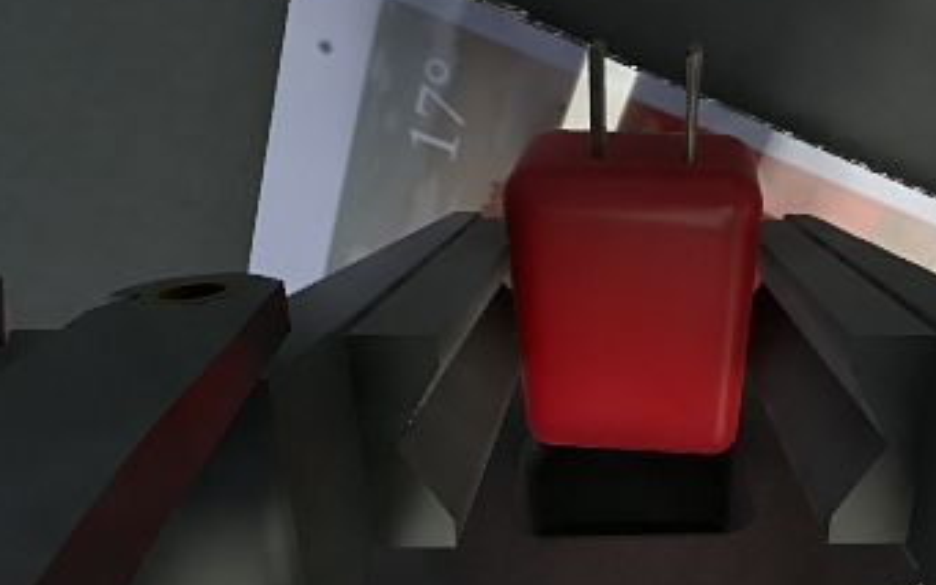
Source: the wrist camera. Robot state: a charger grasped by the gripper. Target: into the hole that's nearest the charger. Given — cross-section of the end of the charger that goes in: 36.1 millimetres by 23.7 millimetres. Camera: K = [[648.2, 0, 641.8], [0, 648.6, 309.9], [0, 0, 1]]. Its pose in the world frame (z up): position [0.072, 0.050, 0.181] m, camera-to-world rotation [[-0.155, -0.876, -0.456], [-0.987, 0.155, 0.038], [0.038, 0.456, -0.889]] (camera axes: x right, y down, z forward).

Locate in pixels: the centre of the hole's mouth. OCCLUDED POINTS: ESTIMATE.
(631, 475)

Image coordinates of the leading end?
(633, 412)

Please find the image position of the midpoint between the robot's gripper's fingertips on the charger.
(633, 280)

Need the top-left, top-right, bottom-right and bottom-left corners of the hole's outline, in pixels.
(525, 428), (733, 425), (761, 532), (503, 538)

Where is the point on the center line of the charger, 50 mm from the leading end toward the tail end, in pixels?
(632, 146)

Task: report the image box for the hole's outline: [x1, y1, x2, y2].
[503, 425, 761, 538]

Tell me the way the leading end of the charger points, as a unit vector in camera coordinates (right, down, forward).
[0.00, 0.83, 0.56]

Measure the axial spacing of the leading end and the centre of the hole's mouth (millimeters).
3.8 mm

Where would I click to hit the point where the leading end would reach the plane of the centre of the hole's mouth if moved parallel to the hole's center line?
(633, 429)

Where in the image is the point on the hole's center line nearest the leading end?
(631, 457)

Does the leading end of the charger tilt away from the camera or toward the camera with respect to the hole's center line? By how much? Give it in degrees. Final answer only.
away, 7 degrees

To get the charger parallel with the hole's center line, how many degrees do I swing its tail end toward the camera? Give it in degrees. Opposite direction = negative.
-7

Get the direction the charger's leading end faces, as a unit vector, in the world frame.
[-0.98, 0.15, -0.11]

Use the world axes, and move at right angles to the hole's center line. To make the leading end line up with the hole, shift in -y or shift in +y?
+y

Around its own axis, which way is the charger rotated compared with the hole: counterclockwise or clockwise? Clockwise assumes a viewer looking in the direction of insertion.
clockwise

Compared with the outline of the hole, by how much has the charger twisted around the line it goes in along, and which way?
Clockwise, 6°.

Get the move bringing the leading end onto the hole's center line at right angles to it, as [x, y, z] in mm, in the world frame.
[0.1, 0.7, 12.3]

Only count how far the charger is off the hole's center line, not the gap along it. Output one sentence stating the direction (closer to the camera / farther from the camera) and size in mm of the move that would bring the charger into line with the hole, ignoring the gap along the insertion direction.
Move it 12.3 mm closer to the camera.

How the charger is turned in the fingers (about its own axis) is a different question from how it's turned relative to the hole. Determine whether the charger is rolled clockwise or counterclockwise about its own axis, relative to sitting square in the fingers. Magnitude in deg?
clockwise, 6 degrees

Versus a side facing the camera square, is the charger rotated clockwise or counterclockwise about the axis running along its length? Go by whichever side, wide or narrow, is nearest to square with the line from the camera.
clockwise

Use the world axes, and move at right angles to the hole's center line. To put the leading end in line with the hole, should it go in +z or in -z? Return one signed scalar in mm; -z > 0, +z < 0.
-12.3

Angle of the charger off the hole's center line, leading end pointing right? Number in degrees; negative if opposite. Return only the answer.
0
